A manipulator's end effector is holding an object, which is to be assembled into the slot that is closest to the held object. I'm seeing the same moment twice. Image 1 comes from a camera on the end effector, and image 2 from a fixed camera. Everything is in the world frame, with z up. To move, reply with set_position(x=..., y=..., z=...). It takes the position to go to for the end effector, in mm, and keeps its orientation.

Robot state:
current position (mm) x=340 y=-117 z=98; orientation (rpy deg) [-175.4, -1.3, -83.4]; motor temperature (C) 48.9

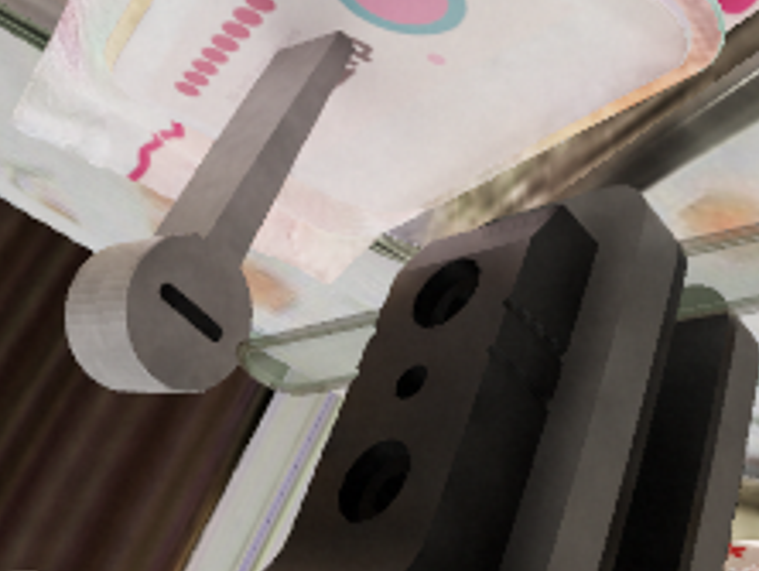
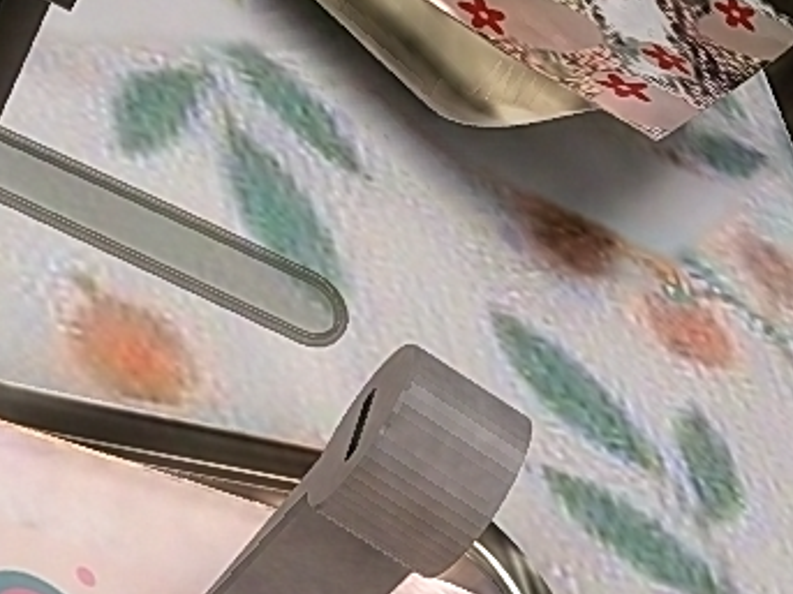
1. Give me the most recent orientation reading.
[-175.4, -1.3, -83.4]
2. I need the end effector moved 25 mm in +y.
set_position(x=340, y=-92, z=98)
